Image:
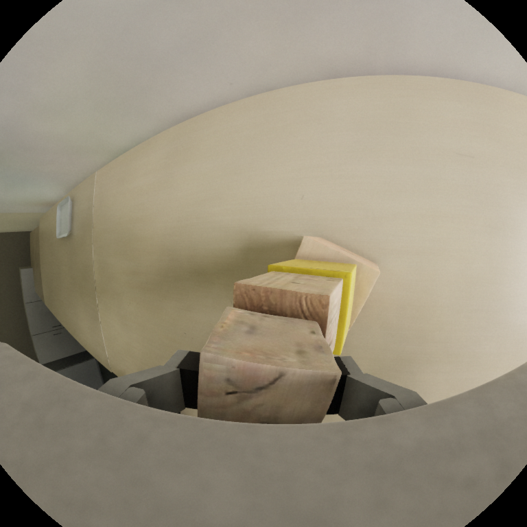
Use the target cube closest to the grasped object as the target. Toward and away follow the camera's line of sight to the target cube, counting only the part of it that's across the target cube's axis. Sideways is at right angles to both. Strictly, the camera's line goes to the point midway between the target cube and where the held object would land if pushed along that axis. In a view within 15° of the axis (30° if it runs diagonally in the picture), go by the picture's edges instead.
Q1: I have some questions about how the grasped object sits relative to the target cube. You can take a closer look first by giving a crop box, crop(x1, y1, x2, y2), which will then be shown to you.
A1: crop(180, 230, 410, 460)
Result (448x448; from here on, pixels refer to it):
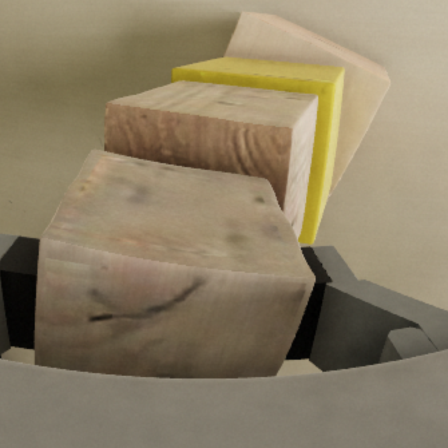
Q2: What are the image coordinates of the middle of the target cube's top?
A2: x=185, y=208
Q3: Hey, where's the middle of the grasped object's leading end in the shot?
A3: x=165, y=241
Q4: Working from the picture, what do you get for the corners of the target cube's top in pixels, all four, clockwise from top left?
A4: x=103, y=100, x=294, y=126, x=268, y=311, x=103, y=264
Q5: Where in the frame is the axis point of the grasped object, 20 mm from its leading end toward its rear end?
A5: x=162, y=291
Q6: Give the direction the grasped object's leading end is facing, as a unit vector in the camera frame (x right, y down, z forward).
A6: [0.03, -0.13, 0.99]
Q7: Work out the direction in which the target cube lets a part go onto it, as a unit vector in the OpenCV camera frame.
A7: [0.44, -0.08, 0.89]
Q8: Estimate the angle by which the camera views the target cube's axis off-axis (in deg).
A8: 33
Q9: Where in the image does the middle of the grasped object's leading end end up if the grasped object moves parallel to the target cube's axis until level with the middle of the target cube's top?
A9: x=185, y=222
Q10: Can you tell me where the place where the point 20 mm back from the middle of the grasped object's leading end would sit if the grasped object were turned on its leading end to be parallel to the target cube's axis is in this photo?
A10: x=121, y=281
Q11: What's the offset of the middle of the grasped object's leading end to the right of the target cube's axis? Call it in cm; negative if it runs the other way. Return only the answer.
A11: 0.25
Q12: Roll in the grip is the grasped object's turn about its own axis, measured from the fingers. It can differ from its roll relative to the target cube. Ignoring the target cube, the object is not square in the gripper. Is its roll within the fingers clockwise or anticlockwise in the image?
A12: Clockwise
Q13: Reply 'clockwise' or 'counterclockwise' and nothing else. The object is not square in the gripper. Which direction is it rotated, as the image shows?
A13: clockwise
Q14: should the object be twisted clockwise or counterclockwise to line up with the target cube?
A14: counterclockwise
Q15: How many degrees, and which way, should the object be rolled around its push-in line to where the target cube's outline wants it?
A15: 8° counterclockwise.
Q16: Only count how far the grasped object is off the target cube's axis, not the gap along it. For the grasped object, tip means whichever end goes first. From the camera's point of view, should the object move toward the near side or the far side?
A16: Toward the near side.
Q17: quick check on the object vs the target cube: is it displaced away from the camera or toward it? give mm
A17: away from the camera, 2.8 mm
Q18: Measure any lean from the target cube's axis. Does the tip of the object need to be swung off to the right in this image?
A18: Yes.
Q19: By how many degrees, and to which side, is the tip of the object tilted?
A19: 20° to the left
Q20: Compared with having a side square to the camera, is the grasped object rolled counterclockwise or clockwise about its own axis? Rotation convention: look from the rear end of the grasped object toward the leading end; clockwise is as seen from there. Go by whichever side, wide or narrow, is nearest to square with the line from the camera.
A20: clockwise
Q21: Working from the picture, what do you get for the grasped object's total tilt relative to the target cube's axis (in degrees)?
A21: 24
